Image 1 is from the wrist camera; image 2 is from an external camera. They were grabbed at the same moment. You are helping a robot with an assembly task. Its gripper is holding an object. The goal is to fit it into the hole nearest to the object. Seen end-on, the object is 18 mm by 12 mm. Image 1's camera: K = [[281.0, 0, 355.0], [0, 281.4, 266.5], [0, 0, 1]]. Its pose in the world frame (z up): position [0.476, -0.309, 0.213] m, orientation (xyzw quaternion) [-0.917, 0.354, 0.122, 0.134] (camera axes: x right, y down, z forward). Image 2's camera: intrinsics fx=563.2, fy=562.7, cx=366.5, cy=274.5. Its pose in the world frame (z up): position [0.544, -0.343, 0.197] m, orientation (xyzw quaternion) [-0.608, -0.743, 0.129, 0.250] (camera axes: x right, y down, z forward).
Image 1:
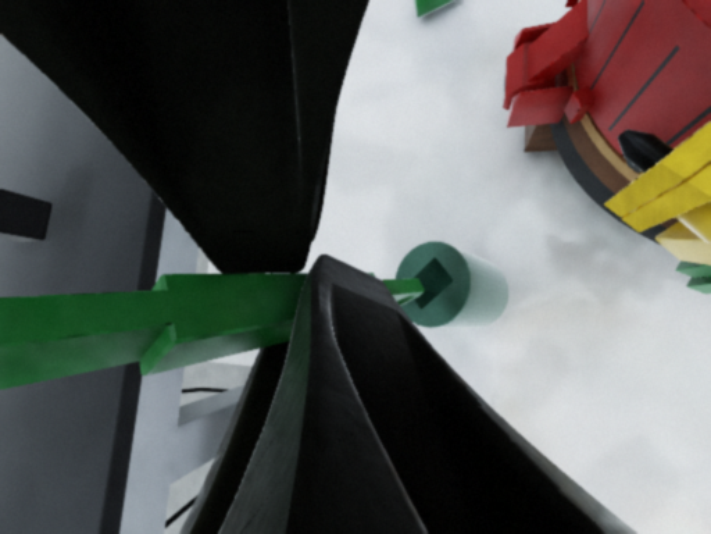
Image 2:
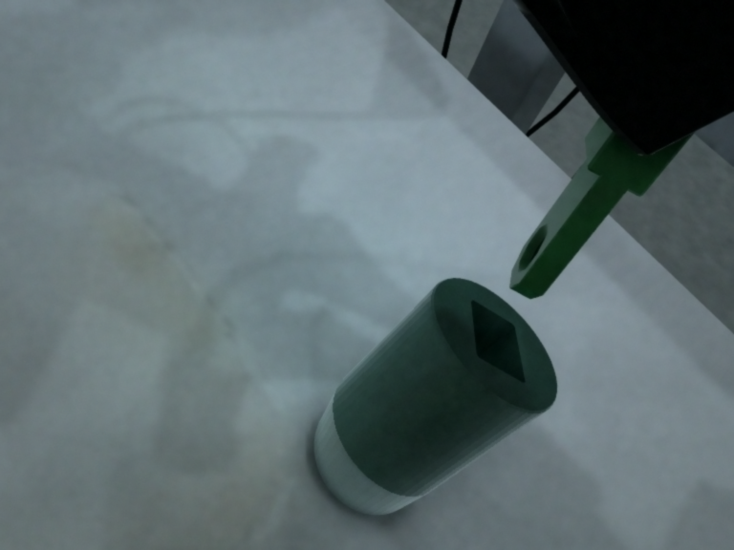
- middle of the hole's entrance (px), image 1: (428, 283)
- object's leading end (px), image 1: (410, 293)
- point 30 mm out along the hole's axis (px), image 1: (387, 274)
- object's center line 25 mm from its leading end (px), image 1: (377, 297)
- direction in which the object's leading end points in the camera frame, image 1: [0.63, 0.01, 0.78]
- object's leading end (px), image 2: (521, 284)
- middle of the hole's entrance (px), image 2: (497, 339)
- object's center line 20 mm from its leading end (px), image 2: (570, 220)
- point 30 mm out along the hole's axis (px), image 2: (588, 262)
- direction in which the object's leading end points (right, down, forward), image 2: [-0.38, 0.72, 0.59]
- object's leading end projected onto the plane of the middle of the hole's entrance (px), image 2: (480, 321)
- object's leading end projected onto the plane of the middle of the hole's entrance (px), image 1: (428, 296)

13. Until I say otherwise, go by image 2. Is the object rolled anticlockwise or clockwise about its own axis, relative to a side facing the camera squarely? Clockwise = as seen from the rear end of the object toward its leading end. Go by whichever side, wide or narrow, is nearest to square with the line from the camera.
anticlockwise

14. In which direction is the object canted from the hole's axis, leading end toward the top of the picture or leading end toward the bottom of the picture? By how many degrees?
9° down

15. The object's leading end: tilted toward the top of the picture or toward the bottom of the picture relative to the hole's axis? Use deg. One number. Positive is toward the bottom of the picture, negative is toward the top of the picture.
9

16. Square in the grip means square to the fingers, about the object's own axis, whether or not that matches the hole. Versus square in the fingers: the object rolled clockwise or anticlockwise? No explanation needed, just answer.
clockwise

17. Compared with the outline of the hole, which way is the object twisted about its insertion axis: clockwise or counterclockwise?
It's twisted clockwise.

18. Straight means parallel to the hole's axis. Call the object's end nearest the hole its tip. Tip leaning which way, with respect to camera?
Away from the camera.

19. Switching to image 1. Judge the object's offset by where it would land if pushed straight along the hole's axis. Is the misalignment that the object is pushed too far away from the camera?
No
